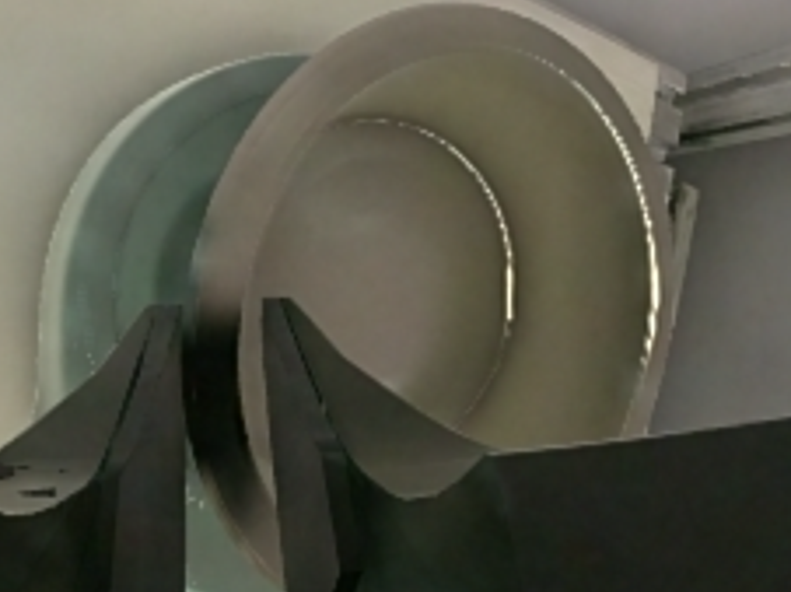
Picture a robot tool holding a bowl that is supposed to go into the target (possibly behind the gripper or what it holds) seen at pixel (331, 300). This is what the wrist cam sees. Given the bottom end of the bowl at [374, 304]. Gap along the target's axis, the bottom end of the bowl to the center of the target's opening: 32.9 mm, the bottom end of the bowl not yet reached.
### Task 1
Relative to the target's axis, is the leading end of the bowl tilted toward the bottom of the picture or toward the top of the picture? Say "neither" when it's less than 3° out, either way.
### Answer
Up

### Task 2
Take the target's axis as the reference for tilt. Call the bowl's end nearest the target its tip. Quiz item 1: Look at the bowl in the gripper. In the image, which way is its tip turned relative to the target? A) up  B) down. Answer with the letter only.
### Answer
A

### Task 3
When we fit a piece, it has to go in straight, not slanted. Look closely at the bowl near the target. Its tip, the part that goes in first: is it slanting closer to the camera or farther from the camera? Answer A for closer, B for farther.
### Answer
A

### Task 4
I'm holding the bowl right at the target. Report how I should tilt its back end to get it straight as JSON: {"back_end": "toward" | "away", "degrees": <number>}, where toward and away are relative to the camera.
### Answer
{"back_end": "toward", "degrees": 14}

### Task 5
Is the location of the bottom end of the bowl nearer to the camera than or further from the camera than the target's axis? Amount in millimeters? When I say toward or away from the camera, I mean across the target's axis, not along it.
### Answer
0.8 mm further
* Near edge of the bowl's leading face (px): [198, 290]
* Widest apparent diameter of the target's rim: 425 px
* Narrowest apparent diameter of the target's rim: 402 px
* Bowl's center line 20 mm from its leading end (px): [423, 316]
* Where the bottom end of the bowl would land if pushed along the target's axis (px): [333, 300]
